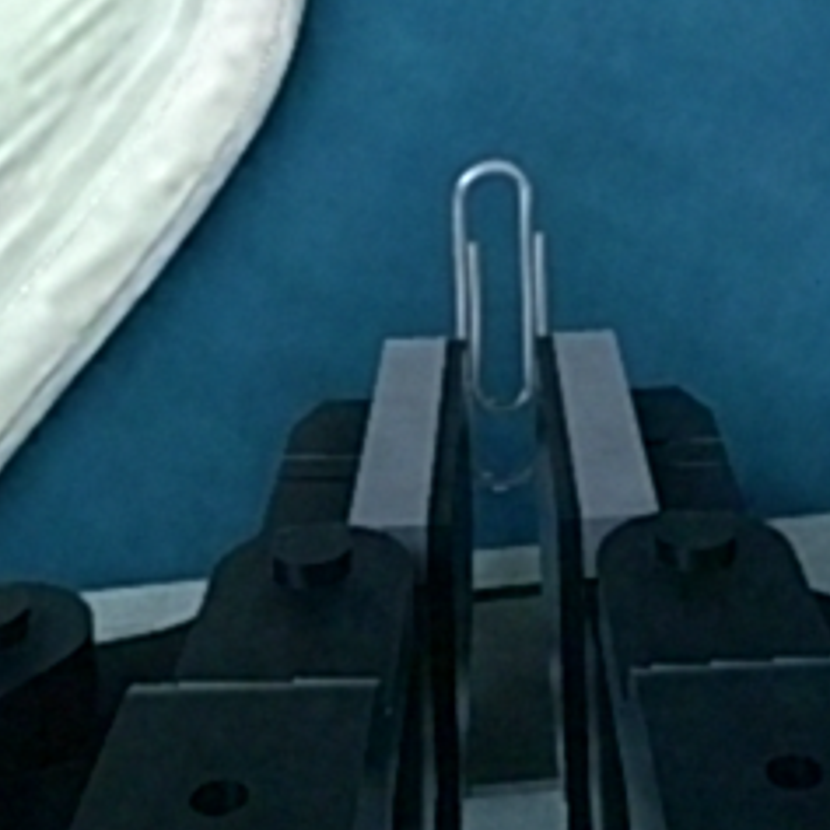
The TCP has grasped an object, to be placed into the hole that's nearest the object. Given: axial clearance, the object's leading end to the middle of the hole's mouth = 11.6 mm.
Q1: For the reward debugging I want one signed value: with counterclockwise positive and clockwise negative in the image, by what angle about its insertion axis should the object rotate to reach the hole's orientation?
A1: -24.7°
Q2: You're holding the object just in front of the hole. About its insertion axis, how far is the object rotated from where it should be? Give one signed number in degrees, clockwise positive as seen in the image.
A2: -24.7°
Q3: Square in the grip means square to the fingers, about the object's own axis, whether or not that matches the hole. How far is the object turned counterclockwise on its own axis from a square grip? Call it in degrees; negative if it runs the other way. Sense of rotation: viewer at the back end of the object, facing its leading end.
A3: +17.0
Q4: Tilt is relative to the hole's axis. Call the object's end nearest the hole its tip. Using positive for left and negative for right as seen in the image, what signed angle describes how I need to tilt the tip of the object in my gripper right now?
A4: -7.5°
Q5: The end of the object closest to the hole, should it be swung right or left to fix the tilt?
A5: It should be swung right.
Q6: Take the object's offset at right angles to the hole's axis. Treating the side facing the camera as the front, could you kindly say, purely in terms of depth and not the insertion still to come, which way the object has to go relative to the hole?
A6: Toward the back
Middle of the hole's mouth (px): (498, 593)
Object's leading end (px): (507, 487)
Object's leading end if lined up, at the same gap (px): (477, 469)
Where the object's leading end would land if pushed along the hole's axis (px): (529, 615)
